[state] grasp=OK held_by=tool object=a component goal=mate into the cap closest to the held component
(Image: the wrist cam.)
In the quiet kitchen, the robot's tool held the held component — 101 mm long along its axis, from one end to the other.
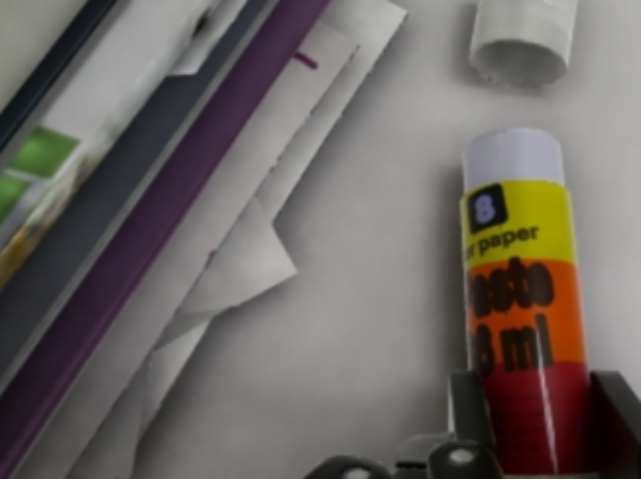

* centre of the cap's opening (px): (517, 65)
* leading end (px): (510, 144)
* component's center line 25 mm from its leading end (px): (517, 230)
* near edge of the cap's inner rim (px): (520, 41)
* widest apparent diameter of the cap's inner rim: 93 px
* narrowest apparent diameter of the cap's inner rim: 45 px
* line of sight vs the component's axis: 67°
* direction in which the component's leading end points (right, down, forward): [-0.02, -0.93, 0.36]
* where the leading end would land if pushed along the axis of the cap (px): (524, 61)
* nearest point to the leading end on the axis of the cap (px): (503, 147)
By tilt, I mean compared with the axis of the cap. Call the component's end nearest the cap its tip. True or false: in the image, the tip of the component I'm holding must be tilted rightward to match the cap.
True
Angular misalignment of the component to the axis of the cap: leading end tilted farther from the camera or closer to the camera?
farther
